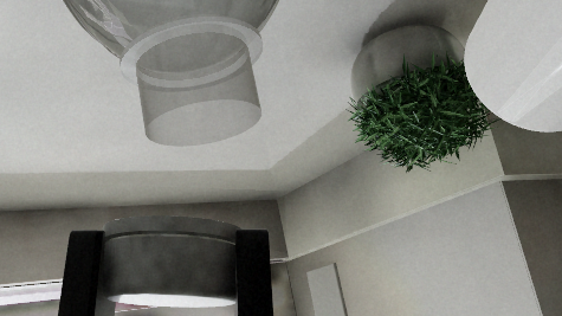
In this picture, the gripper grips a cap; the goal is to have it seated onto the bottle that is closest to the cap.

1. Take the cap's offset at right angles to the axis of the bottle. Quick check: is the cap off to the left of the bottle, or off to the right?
It's off to the left.
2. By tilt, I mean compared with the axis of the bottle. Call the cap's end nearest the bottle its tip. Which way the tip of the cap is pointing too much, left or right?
It points too much to the right.
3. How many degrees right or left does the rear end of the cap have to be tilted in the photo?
11° right.
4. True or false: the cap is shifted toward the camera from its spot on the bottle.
False
